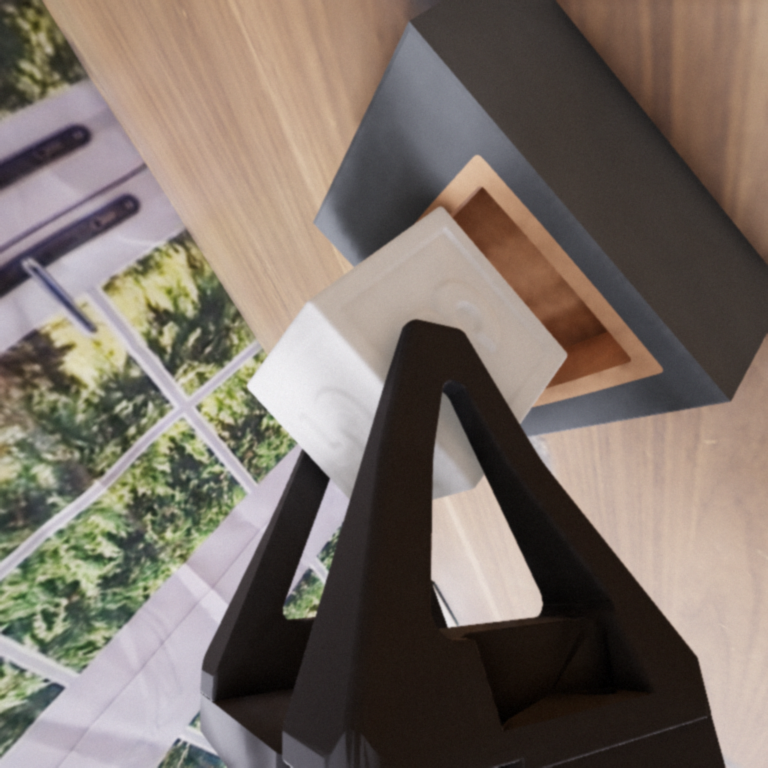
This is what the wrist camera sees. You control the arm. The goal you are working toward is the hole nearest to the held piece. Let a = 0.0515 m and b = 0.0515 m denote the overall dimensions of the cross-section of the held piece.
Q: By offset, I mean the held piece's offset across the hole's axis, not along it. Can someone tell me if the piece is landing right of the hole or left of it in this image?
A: It's landing left of it.

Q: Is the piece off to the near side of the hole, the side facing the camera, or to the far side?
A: far

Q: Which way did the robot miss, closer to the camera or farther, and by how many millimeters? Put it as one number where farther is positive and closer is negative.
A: +7 mm

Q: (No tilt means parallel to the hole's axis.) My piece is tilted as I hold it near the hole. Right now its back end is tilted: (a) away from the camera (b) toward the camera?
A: b
